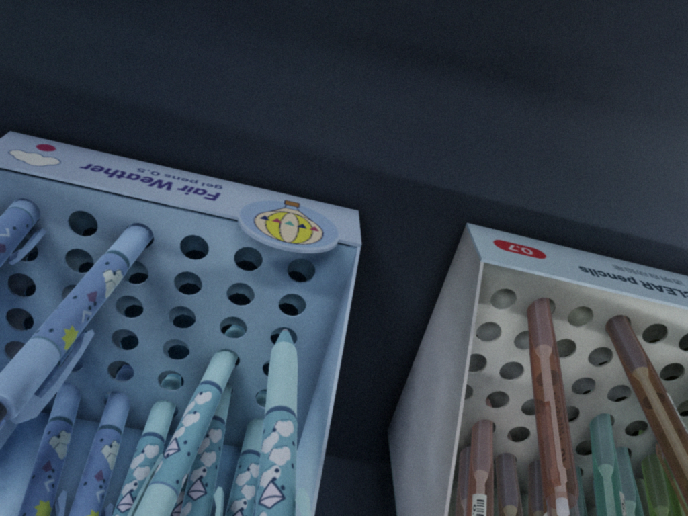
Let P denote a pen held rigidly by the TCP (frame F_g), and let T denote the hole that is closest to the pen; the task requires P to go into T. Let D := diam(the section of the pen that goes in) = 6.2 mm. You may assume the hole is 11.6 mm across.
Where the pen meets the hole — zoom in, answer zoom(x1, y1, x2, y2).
zoom(200, 240, 370, 410)
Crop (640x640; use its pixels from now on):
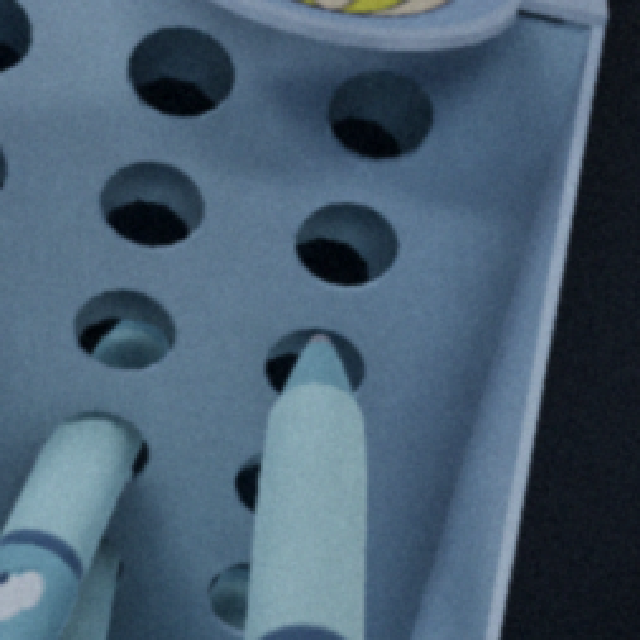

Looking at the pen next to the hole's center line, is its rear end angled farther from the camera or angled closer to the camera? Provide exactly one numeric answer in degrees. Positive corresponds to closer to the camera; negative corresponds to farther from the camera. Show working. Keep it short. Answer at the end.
Leading end at x=320, y=343
30 mm back along its center line: x=310, y=525
If it were straight, that would be at x=308, y=523
The difference has a component of 2.6 px farther from the camera
At about 8.65 px/mm, that's 2.6 / 8.65 = 0.3 mm
Its rear end leans asin(0.3 / 30) = 1° that way, so its leading end points closer to the camera
So: -1

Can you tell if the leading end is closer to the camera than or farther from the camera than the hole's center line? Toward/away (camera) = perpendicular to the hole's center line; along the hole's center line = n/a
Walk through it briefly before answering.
Leading end at x=320, y=343, hole at x=346, y=247
Gap along the axis ≈ 25.4 mm
Pushed straight in, it lands at x=328, y=216
Its miss has a component of 30.0 px closer to the camera
Scale that way ≈ 7.65 px/mm
Offset = 30.0 / 7.65 = 3.9 mm
So: closer

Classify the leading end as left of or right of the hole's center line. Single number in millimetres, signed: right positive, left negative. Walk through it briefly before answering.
Leading end at x=320, y=343, hole at x=346, y=247
Gap along the axis ≈ 25.4 mm
Pushed straight in, it lands at x=328, y=216
Its miss has a component of 19.8 px left
Scale that way ≈ 8.97 px/mm
Offset = 19.8 / 8.97 = 2.2 mm
So: -2.2

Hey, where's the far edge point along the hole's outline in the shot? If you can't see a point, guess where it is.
x=343, y=291

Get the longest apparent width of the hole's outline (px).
105

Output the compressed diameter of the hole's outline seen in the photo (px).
88

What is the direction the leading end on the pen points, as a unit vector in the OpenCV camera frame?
[-0.04, -0.48, 0.88]

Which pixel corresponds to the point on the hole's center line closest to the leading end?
x=339, y=375

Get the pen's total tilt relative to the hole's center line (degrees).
1
